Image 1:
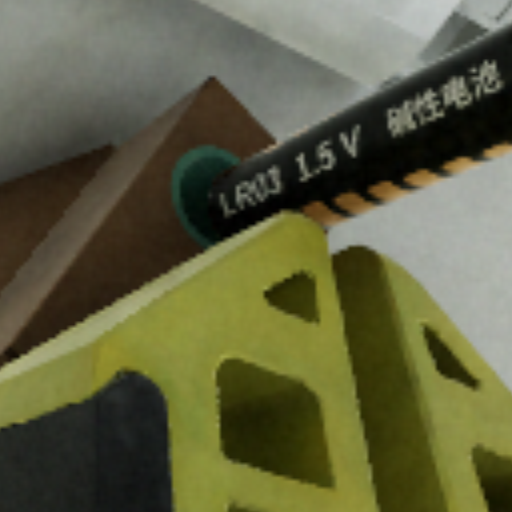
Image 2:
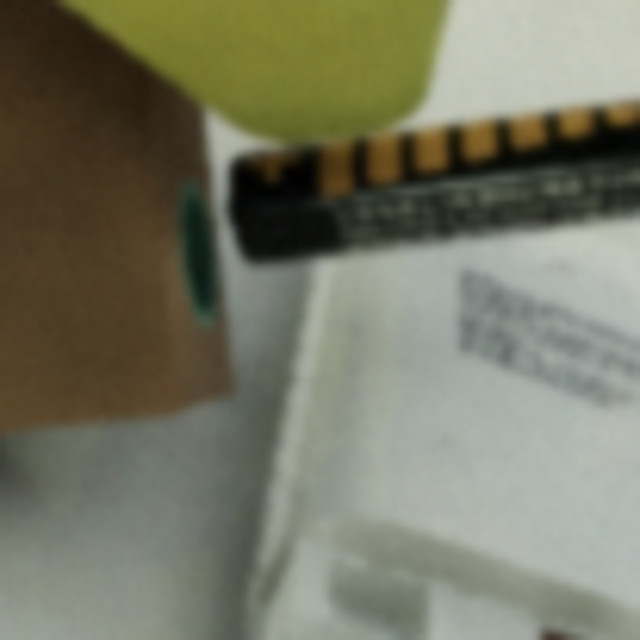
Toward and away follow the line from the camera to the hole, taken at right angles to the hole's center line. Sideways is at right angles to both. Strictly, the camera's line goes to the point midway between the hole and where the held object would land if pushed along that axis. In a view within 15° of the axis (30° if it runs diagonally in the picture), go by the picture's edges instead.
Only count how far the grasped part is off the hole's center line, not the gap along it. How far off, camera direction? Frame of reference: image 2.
1.2 mm too close to the camera.
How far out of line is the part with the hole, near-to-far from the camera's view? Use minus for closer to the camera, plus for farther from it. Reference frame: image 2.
-1.2 mm
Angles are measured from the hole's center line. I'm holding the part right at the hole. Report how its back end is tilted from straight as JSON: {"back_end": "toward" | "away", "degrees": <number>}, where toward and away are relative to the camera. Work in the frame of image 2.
{"back_end": "toward", "degrees": 4}
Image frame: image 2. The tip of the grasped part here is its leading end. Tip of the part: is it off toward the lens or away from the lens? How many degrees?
Away from the lens, 4°
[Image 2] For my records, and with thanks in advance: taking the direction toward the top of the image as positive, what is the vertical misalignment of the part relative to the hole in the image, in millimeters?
+3.3 mm
